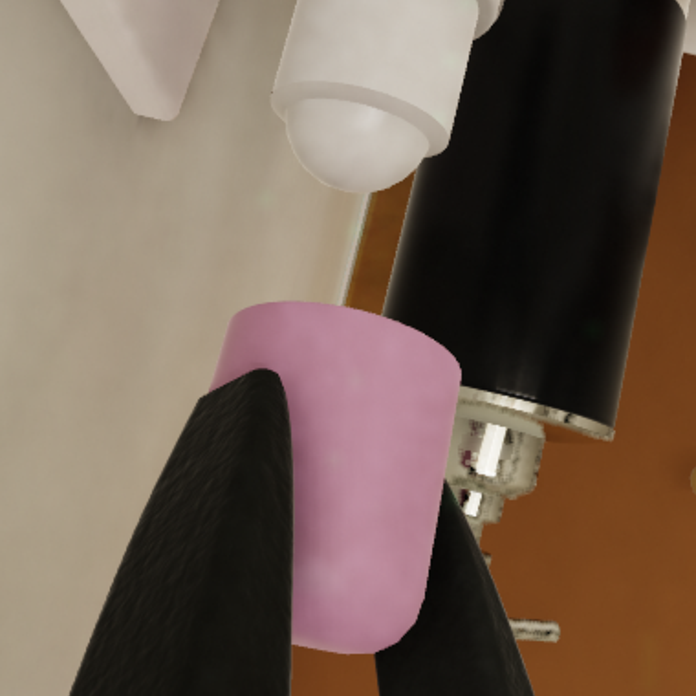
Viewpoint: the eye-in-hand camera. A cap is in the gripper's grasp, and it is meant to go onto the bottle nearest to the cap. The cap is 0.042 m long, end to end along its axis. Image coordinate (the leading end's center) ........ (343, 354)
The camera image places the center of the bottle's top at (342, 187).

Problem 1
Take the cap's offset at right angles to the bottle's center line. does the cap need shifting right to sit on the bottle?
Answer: no
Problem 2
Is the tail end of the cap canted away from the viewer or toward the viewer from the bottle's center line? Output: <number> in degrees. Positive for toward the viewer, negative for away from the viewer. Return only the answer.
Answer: +15
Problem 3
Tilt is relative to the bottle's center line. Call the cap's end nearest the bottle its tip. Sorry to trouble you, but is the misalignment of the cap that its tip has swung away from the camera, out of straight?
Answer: Yes
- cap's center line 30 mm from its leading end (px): (298, 551)
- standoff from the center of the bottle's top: 27 mm
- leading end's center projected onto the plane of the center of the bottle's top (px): (382, 192)
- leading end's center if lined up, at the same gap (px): (302, 345)
